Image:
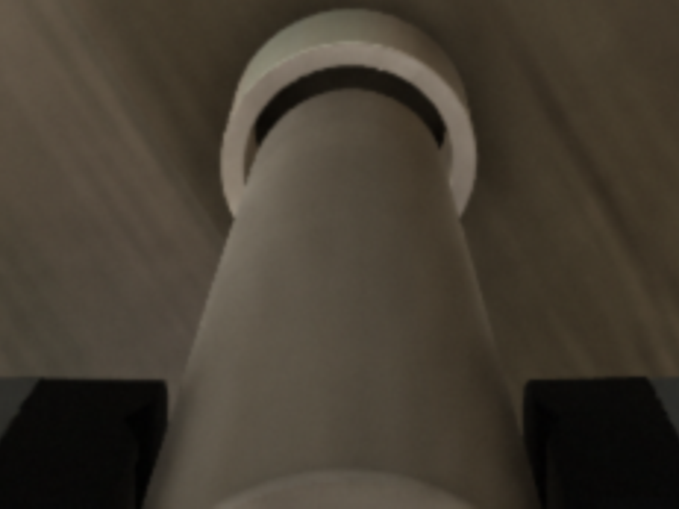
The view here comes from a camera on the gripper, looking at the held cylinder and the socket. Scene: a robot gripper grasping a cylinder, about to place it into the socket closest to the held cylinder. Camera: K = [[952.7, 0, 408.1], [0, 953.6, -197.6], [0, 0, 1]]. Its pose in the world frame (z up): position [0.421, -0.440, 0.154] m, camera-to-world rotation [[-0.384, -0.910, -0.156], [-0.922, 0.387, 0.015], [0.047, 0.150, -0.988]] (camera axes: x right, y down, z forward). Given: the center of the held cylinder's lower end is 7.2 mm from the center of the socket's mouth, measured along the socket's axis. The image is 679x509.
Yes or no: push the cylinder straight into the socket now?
No. Swing the cylinder's back end 11° farther from the camera, pivoting on its leading end. Then guide it straight in.

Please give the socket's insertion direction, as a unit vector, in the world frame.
[0.00, 0.00, -1.00]

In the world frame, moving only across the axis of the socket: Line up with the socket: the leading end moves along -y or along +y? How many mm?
+y, 0.2 mm

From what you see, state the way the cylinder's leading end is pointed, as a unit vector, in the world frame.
[-0.17, 0.08, -0.98]

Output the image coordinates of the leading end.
(348, 187)

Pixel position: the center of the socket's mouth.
(348, 164)

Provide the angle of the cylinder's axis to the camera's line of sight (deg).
20°

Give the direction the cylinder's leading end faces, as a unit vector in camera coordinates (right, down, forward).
[-0.05, 0.04, 1.00]

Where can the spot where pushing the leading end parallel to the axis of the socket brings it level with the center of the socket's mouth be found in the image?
(348, 162)
